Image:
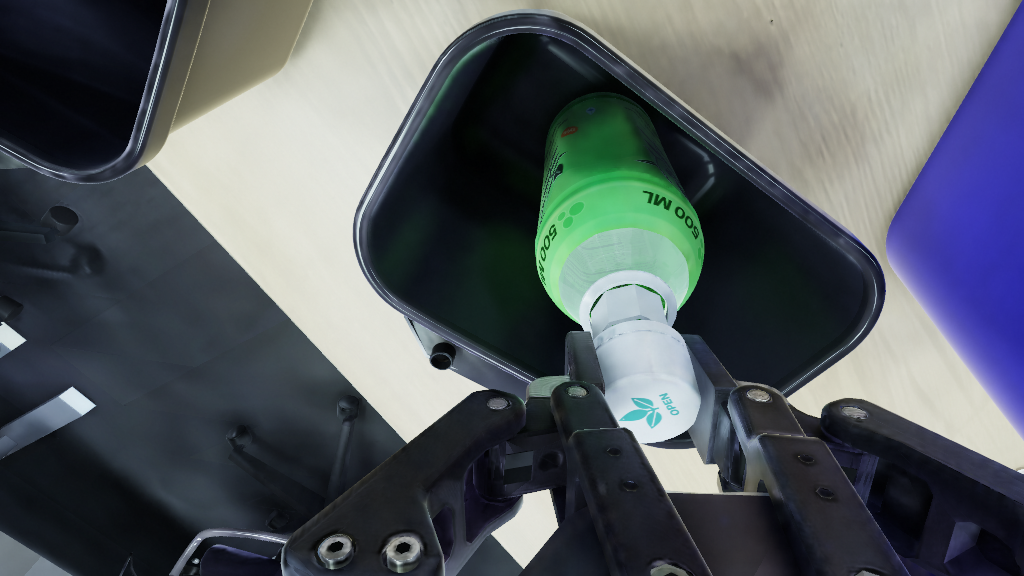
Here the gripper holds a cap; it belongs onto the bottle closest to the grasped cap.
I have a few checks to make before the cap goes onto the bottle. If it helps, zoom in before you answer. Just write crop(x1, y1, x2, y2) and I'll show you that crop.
crop(540, 250, 730, 440)
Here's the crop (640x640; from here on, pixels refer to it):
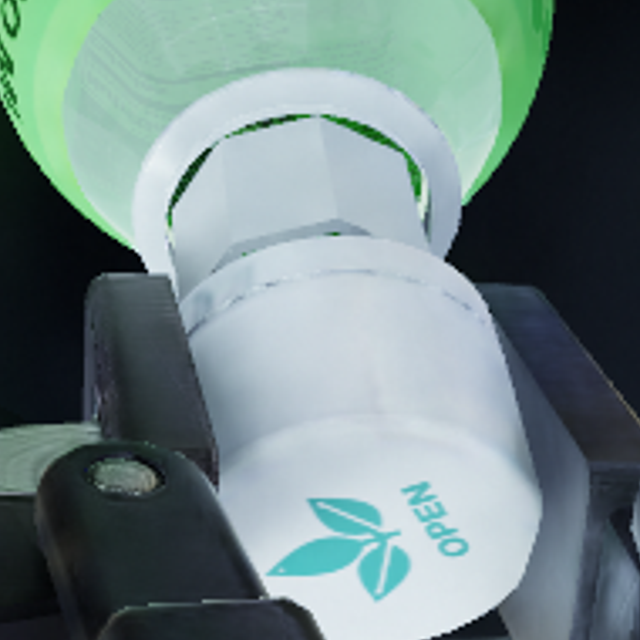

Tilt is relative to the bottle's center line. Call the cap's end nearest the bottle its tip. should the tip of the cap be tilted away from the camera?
yes

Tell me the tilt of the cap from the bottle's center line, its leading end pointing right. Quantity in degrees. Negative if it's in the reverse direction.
-1
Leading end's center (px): (320, 357)
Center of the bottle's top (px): (315, 330)
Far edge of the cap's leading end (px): (338, 466)
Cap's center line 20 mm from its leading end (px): (356, 538)
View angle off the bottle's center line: 39°
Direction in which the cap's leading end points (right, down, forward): [0.04, -0.62, 0.78]
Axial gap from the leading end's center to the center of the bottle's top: 4 mm
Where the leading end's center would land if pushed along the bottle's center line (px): (316, 329)
